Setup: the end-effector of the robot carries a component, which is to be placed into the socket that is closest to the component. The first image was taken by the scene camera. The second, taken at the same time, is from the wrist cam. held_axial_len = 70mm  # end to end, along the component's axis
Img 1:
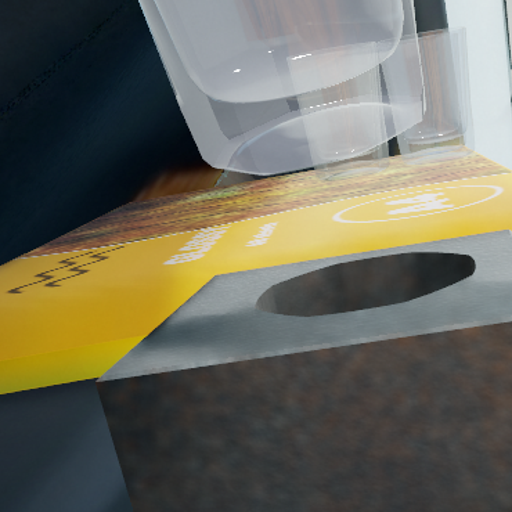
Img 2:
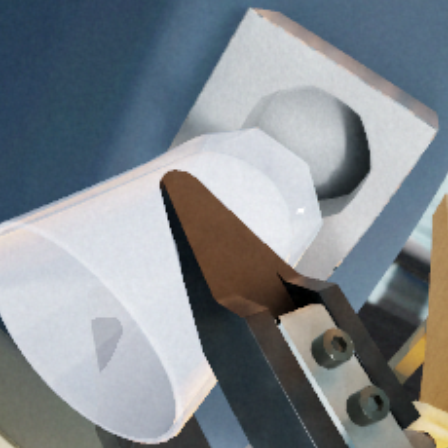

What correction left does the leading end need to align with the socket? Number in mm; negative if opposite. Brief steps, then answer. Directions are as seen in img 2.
Leading end at (254, 194), socket at (301, 155)
Gap along the axis ≈ 30.1 mm
Pushed straight in, it lands at (283, 168)
Its miss has a component of 17.3 px left
Scale that way ≈ 2.93 px/mm
Offset = 17.3 / 2.93 = 5.9 mm
Answer: -5.9

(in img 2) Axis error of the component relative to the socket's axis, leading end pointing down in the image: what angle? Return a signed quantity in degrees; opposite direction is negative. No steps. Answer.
-10

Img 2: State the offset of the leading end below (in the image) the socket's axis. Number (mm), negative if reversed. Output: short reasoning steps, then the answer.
Leading end at (254, 194), socket at (301, 155)
Gap along the axis ≈ 30.1 mm
Pushed straight in, it lands at (283, 168)
Its miss has a component of 14.9 px down in the image
Scale that way ≈ 2.92 px/mm
Offset = 14.9 / 2.92 = 5.1 mm
Answer: 5.1

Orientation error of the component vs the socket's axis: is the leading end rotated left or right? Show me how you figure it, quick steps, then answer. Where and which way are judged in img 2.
Leading end at (254, 194)
50 mm back along its center line: (137, 292)
If it were straight, that would be at (166, 266)
The difference has a component of 36.1 px left
At about 4.47 px/mm, that's 36.1 / 4.47 = 8.1 mm
Its rear end leans asin(8.1 / 50) = 9° that way, so its leading end points right
Answer: Right
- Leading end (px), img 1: (321, 135)
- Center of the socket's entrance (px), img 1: (366, 280)
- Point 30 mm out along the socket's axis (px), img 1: (338, 131)
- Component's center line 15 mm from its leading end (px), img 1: (298, 53)
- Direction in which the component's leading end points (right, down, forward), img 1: [0.22, 0.84, 0.50]
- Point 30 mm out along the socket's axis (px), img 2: (274, 179)
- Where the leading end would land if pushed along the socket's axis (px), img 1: (350, 291)
